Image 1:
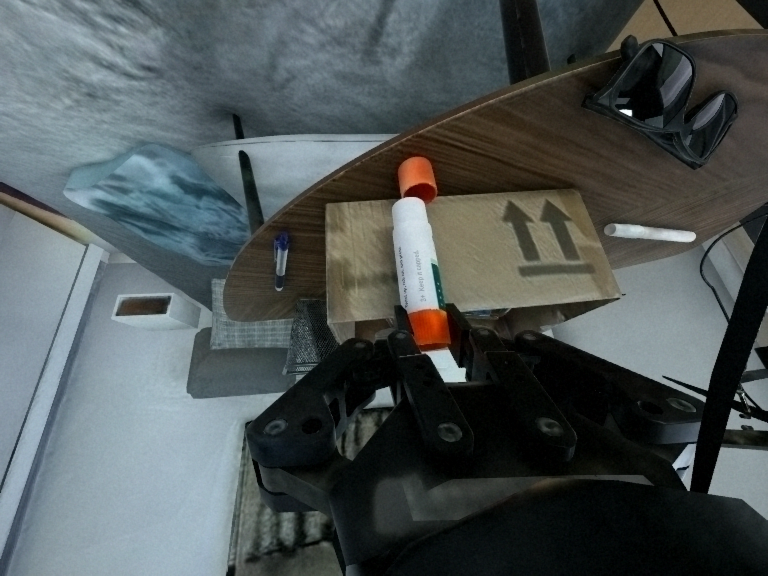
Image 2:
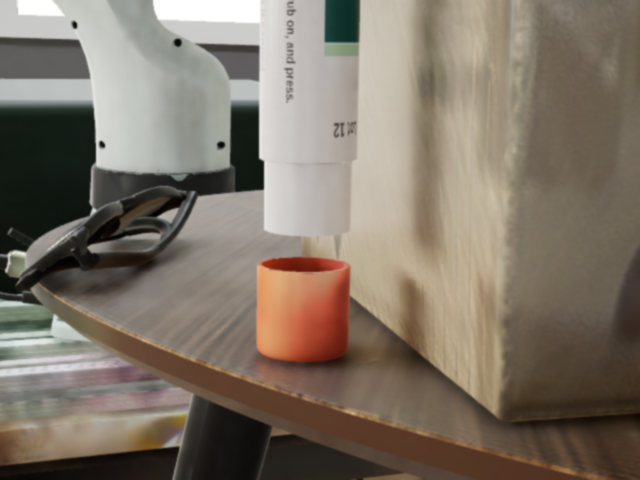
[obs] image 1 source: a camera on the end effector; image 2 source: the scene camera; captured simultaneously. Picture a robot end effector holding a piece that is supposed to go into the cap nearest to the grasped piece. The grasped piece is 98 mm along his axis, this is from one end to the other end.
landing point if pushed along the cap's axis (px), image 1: (406, 195)

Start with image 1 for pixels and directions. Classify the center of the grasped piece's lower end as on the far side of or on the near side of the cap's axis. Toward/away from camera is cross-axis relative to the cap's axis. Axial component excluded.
near side

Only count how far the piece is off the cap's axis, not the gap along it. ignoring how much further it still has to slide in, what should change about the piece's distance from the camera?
make it farther

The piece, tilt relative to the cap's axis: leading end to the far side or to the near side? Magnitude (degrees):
1 deg to the far side

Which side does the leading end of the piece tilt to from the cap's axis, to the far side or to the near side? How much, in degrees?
1 deg to the far side
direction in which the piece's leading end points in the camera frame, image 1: [-0.09, -0.92, 0.38]
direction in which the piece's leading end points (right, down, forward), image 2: [-0.01, 0.98, 0.17]
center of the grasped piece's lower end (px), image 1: (408, 208)
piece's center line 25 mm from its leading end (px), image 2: (308, 137)
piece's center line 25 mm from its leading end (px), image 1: (412, 238)

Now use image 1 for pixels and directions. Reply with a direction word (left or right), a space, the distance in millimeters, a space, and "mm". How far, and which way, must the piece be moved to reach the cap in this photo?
right 9.3 mm

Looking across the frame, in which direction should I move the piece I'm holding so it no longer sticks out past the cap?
To the right.
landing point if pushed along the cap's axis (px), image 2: (306, 270)
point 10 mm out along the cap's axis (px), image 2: (304, 229)
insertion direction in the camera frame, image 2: [-0.02, 0.99, 0.15]
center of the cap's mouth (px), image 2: (303, 264)
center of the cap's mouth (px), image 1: (419, 195)

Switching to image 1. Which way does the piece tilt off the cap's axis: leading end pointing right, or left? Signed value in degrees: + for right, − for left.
+1

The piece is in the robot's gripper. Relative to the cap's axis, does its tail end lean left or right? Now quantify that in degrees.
1 deg left
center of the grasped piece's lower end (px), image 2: (307, 229)
